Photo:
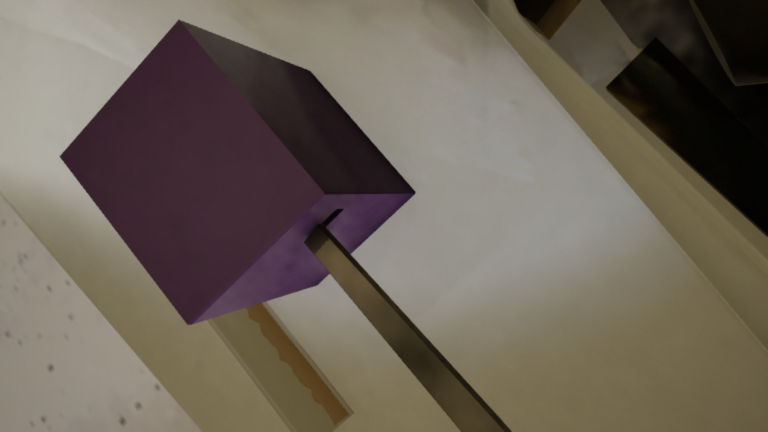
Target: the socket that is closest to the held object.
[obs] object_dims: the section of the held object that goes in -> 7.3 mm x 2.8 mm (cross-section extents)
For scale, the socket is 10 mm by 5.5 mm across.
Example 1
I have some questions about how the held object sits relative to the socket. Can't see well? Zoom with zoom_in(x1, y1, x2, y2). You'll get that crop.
zoom_in(250, 180, 390, 320)
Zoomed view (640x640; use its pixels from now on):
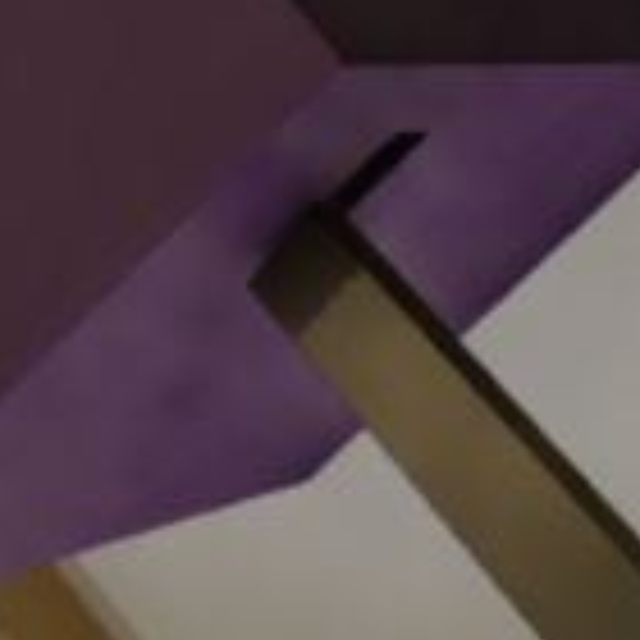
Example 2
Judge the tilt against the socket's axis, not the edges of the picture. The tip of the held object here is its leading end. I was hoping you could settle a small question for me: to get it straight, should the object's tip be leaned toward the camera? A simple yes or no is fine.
Yes
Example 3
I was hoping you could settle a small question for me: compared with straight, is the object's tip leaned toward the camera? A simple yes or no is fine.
No
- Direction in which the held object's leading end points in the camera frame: [-0.64, -0.69, 0.35]
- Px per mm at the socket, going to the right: 18.6
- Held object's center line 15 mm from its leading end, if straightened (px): (469, 460)
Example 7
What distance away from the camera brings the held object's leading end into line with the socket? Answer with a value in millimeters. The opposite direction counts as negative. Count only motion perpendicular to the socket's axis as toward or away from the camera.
3.6
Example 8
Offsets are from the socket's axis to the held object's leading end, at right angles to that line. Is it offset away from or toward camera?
Toward
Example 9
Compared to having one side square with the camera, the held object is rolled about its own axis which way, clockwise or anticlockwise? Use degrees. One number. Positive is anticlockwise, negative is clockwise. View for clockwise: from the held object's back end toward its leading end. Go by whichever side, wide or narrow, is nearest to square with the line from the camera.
26
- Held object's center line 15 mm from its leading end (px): (466, 447)
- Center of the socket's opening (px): (350, 193)
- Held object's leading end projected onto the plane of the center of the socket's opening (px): (280, 231)
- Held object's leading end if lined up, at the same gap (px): (359, 204)
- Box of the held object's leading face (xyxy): [241, 200, 337, 284]
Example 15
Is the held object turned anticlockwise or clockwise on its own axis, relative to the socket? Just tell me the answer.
Anticlockwise
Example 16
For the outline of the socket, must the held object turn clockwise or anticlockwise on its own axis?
Clockwise
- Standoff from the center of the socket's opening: 0.8 mm
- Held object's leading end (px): (289, 242)
